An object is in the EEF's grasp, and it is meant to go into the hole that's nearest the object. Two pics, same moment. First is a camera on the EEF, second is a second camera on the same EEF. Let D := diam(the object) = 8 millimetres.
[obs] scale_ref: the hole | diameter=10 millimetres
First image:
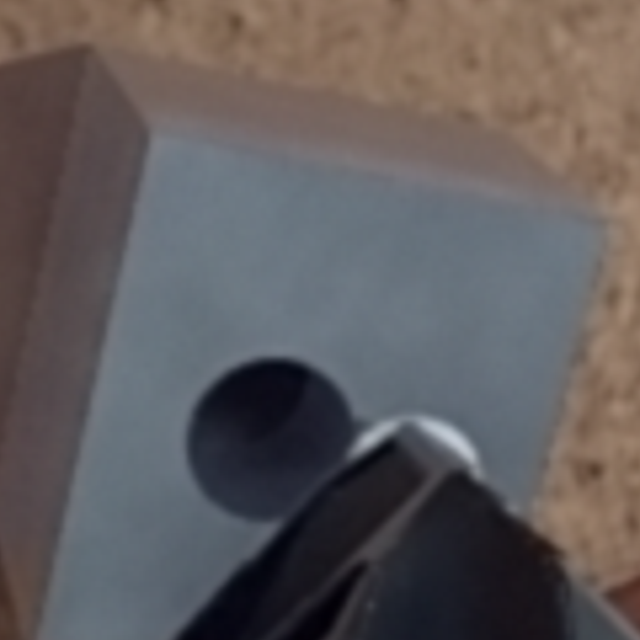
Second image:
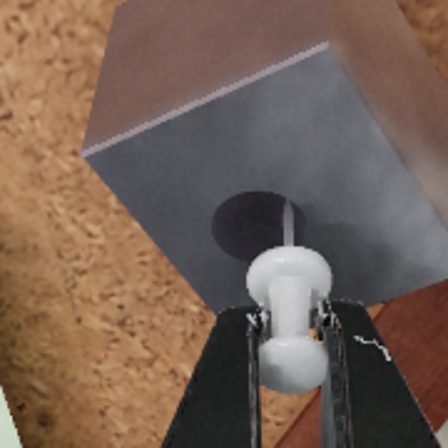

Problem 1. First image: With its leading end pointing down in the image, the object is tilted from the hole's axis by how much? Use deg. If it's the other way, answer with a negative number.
-2.2

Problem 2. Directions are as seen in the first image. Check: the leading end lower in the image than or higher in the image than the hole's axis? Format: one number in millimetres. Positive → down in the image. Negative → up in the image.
-1.1

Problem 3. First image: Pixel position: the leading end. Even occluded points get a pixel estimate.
(356, 416)

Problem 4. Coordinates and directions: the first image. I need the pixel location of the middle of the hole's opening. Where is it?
(270, 440)

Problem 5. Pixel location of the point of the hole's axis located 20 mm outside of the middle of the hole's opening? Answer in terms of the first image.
(338, 556)

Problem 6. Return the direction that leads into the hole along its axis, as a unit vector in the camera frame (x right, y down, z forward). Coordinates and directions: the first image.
[-0.23, -0.30, 0.93]

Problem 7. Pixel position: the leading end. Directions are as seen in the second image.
(287, 197)

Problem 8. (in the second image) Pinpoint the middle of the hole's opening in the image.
(259, 228)

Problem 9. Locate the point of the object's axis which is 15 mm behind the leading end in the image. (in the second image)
(290, 302)

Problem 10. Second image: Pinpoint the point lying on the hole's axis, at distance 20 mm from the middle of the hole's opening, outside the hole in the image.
(247, 372)

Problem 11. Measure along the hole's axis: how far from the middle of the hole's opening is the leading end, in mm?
0.0 mm

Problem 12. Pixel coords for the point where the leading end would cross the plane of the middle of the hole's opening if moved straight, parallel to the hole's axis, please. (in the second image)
(287, 197)

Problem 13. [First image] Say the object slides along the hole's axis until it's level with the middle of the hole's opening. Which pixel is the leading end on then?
(355, 416)
